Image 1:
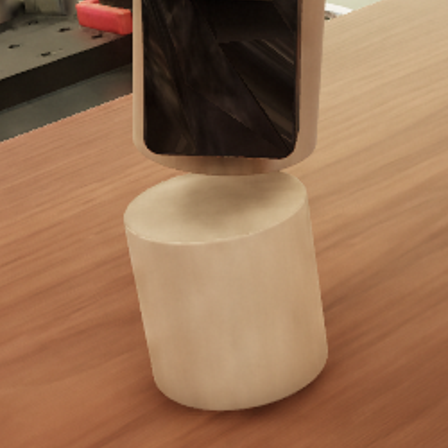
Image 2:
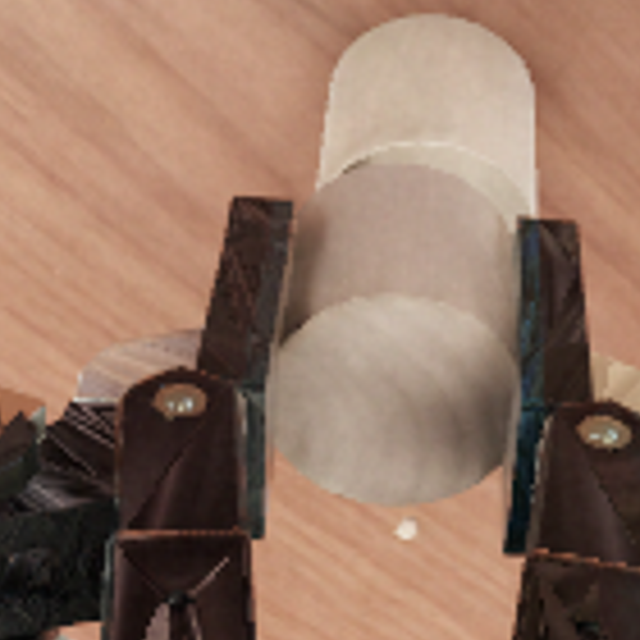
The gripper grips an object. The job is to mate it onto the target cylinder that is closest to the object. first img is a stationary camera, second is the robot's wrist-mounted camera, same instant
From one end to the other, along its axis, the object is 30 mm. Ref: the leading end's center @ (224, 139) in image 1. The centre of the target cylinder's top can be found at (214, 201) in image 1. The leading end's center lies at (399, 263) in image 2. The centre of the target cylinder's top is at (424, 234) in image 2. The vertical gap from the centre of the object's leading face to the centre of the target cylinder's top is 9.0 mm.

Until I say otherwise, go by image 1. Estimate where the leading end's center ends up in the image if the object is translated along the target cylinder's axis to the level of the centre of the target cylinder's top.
(233, 192)
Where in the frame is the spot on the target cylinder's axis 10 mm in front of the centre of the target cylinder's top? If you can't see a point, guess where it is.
(205, 141)
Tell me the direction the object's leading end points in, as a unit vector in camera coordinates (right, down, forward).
[-0.03, 0.92, 0.39]
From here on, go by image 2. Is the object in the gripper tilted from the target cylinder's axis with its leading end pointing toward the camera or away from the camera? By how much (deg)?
away, 10°
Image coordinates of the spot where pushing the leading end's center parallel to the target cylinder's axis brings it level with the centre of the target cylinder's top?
(402, 217)
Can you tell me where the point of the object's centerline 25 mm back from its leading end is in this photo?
(393, 381)
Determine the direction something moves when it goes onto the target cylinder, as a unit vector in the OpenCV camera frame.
[0.03, -0.67, 0.75]
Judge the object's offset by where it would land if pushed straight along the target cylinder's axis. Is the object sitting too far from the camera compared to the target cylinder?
No
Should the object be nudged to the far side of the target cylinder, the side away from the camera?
Yes
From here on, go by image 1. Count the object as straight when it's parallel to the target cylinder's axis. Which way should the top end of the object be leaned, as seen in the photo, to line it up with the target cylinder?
Left
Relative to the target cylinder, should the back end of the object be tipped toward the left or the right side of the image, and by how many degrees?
Toward the left side, 9 degrees
